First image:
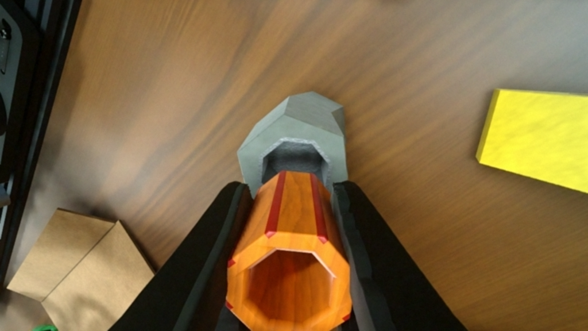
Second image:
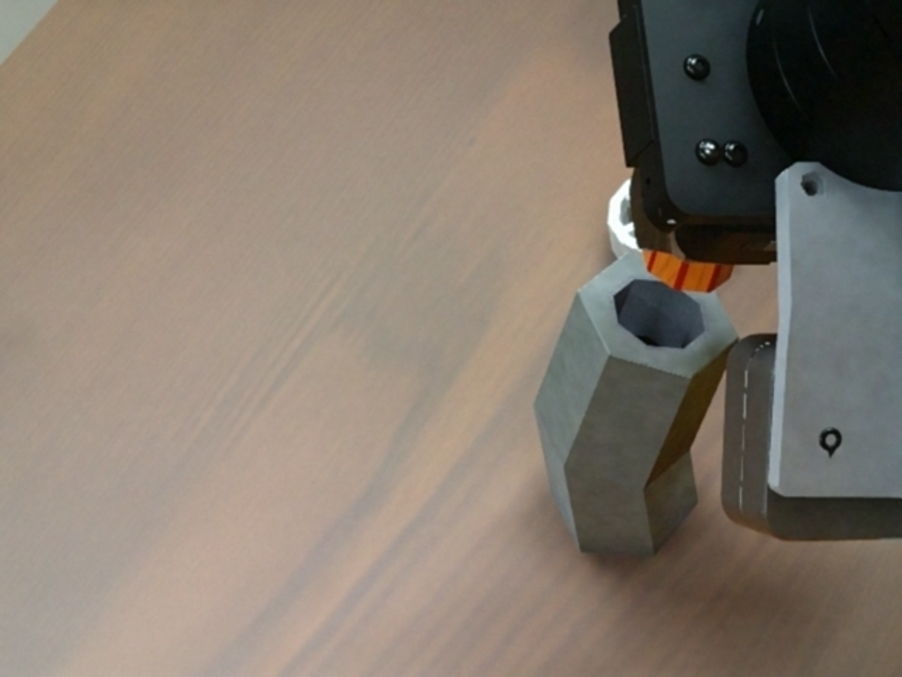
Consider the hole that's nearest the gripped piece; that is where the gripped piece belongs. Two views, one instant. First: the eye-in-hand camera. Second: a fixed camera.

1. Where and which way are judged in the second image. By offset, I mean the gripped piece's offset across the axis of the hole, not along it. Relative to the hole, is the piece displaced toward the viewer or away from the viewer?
Toward the viewer
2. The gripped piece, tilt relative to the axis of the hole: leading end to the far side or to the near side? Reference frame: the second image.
Near side
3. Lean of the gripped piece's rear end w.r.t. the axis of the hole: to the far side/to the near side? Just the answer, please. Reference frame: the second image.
Far side
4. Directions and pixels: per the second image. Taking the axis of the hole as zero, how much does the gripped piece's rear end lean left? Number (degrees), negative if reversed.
3
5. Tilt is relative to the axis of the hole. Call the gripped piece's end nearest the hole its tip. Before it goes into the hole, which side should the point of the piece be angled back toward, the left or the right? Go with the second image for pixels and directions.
It should be angled back toward the left.
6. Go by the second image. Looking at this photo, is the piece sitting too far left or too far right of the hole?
It's sitting too far right.
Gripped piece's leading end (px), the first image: (294, 207)
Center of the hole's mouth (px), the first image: (294, 173)
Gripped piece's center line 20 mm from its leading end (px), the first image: (292, 245)
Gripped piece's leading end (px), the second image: (685, 264)
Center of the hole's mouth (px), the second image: (658, 313)
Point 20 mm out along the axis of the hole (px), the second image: (681, 258)
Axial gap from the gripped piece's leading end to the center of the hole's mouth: 19.9 mm
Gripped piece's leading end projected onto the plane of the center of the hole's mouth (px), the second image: (662, 319)
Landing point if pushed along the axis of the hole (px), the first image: (295, 178)
